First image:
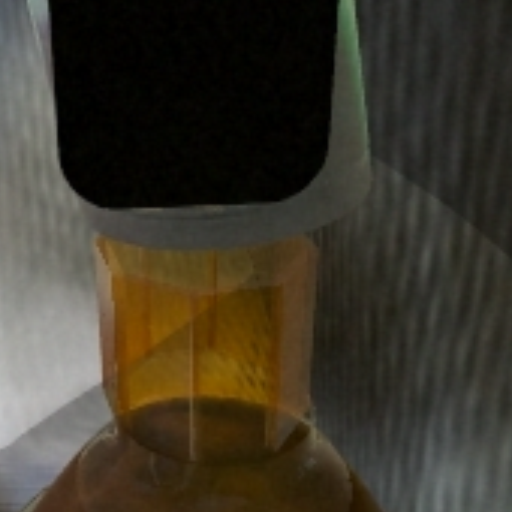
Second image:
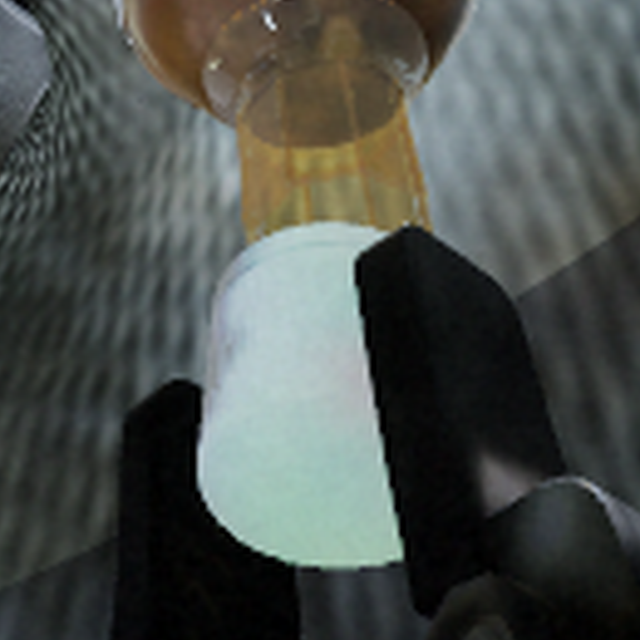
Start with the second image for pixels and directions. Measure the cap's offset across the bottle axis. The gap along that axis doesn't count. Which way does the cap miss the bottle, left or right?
left
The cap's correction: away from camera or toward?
Toward the camera.
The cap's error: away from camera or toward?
Away from the camera.
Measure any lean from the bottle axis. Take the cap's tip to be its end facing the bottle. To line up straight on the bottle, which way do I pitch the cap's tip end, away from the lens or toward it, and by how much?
Toward the lens, 6°
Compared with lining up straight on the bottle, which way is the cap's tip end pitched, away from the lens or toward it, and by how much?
Away from the lens, 6°
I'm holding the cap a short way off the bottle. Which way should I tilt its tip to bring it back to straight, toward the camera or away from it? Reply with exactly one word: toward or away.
toward
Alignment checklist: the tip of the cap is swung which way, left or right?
right
